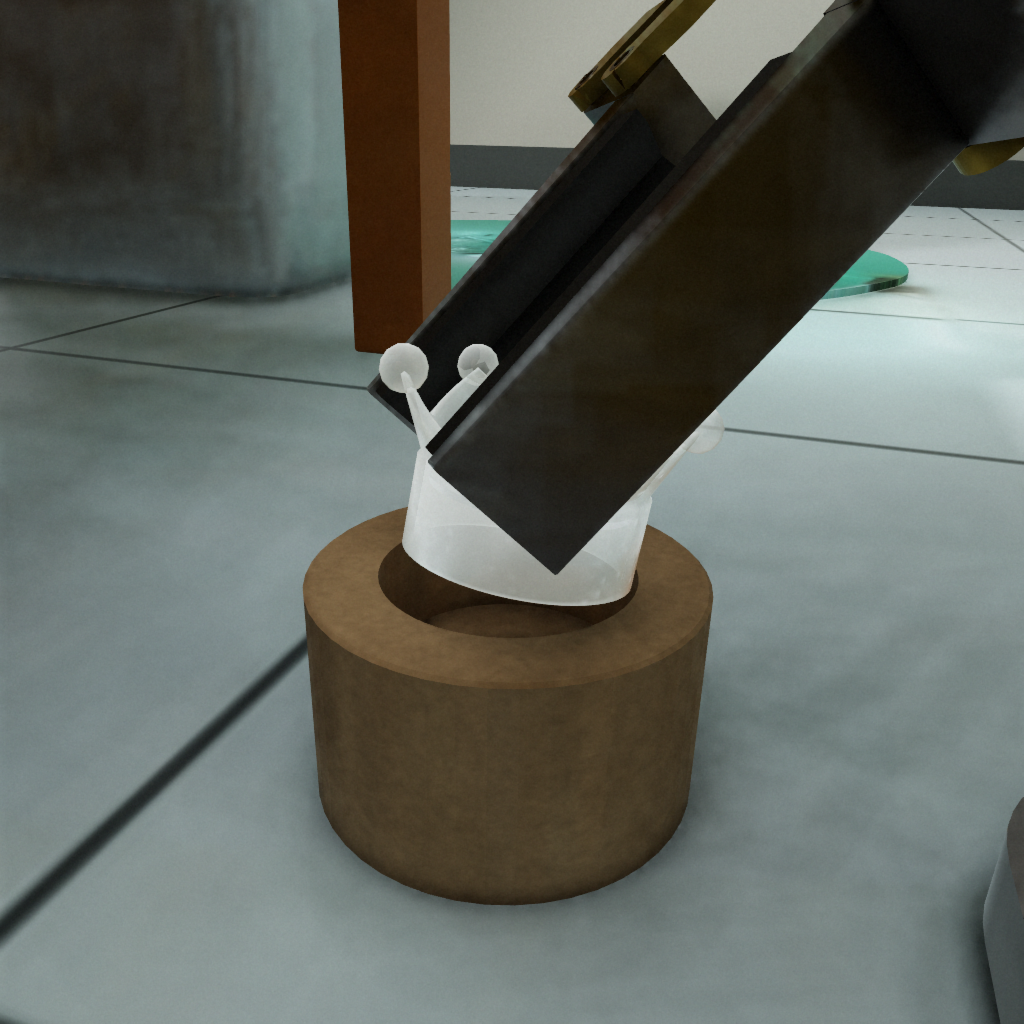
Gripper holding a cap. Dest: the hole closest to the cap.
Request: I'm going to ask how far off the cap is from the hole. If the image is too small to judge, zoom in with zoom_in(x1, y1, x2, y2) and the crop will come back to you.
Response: zoom_in(280, 310, 880, 910)
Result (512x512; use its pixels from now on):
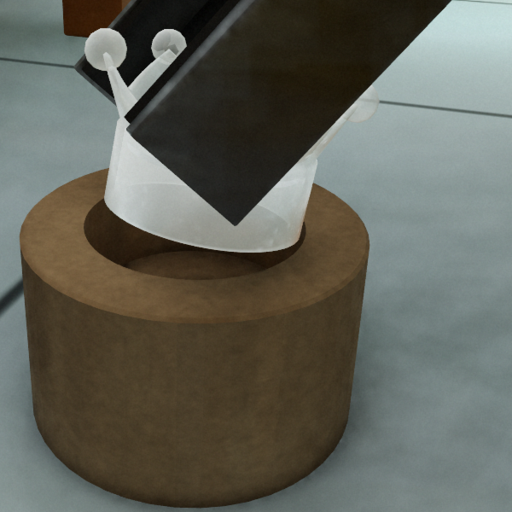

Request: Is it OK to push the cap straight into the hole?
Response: No. Tilt the cap's tail end 10° left and 8° toward the camera, pivoting on its lower end. Move the cap 6.3 mm away from the camera. Then push it straight in.

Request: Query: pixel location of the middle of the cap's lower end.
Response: (202,213)

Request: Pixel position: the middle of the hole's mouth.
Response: (195,222)

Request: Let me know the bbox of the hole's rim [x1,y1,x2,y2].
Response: [83, 178, 305, 279]

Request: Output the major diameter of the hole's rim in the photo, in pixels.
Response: 222

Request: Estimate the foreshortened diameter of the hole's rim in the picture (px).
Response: 101

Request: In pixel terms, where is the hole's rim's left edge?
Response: (84,219)

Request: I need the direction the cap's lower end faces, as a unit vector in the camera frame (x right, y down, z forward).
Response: [-0.19, 0.95, 0.25]

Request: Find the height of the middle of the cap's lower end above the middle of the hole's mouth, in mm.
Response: 5.0

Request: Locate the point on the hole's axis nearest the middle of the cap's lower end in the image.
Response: (195,199)

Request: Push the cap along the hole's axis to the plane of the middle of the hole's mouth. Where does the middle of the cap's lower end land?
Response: (201,236)
